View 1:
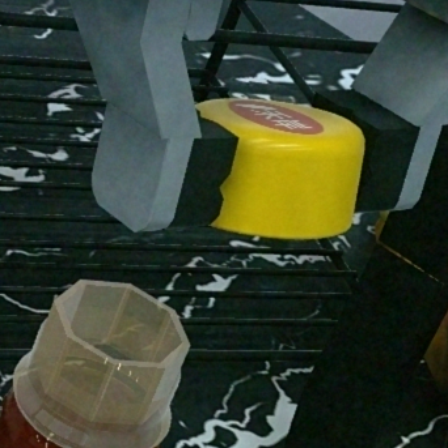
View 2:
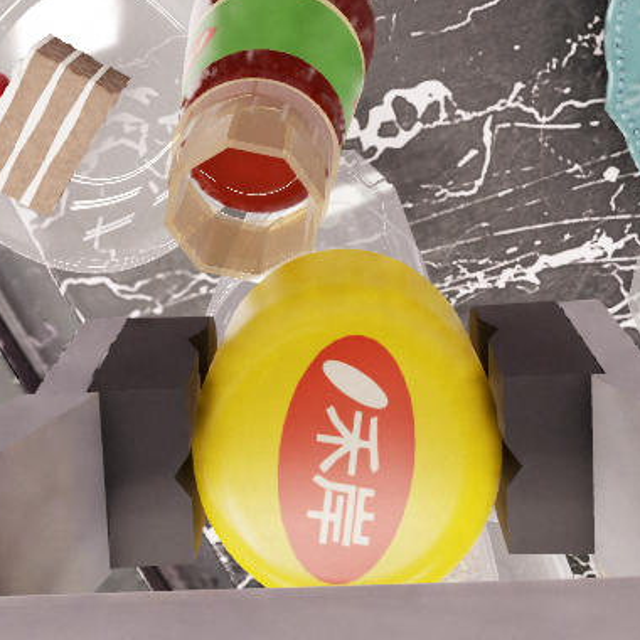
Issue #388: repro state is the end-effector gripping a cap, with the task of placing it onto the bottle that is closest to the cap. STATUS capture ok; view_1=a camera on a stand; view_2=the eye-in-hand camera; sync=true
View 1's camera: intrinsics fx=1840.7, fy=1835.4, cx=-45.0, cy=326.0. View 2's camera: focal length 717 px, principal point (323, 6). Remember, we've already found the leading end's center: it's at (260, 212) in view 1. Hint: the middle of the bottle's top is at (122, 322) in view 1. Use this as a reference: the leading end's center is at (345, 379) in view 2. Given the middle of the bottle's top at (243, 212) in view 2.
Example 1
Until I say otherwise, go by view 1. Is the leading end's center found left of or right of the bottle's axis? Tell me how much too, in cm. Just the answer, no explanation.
1.5 cm right
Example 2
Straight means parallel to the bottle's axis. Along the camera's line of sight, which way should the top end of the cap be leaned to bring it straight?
Toward the camera
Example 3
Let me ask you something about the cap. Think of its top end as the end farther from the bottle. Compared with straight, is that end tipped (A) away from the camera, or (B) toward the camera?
A
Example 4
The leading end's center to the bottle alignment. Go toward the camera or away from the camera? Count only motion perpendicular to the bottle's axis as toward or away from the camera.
Toward
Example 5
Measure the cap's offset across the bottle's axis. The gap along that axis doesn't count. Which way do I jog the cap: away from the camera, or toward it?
toward
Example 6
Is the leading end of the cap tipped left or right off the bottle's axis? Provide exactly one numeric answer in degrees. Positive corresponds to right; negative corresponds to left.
13.9
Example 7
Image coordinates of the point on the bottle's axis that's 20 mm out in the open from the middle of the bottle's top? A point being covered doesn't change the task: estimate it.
(157, 235)
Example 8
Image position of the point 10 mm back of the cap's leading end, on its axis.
(269, 156)
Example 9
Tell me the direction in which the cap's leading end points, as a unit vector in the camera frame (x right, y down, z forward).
[-0.09, 0.94, 0.34]
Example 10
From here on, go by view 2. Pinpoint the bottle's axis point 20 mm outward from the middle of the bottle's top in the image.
(225, 297)
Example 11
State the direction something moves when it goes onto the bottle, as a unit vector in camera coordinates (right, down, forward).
[0.01, -0.27, 0.96]
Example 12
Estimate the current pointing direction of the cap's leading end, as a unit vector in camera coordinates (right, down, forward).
[0.02, 0.08, 1.00]
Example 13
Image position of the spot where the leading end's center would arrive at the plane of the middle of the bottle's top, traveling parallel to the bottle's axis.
(342, 242)
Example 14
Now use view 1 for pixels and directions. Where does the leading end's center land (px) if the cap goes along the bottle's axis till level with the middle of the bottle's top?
(206, 335)
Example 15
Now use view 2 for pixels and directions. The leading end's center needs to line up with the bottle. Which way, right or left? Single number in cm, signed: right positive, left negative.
-1.6
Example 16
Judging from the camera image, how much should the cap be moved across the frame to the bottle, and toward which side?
16 mm toward the left
